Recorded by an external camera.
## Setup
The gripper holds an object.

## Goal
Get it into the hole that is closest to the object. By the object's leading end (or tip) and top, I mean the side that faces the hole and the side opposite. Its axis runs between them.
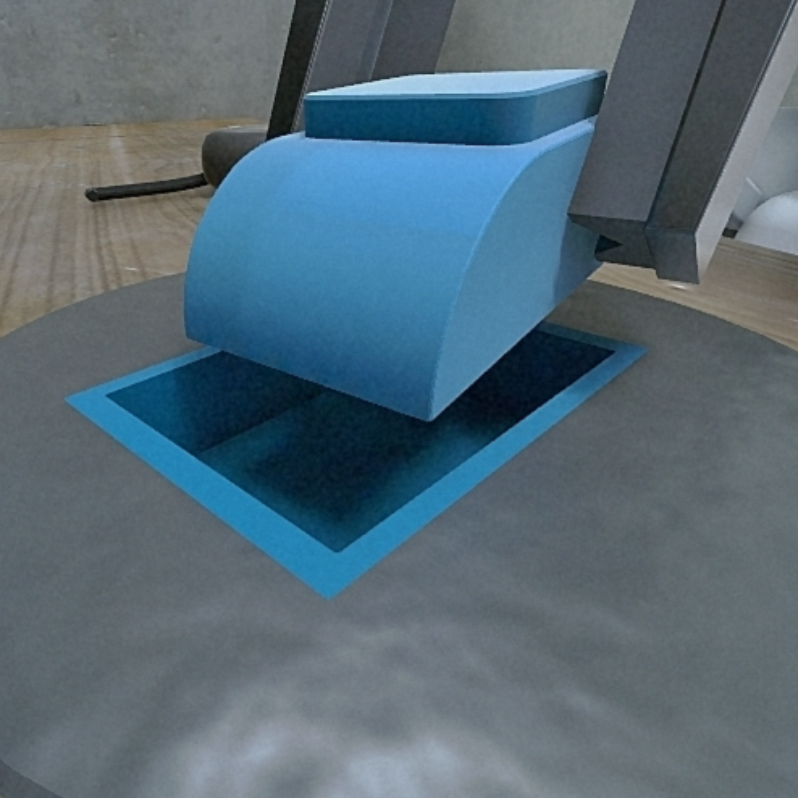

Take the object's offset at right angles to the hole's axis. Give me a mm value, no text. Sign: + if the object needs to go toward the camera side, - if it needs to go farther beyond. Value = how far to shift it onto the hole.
6.6
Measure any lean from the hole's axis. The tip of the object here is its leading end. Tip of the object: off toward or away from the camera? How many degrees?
Away, 3°
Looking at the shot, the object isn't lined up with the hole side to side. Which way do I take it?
Left
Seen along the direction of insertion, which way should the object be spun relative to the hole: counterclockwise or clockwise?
It should be spun clockwise.
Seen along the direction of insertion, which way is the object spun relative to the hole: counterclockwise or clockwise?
It's spun counterclockwise.
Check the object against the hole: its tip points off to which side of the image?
Right
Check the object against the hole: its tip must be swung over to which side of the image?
Left
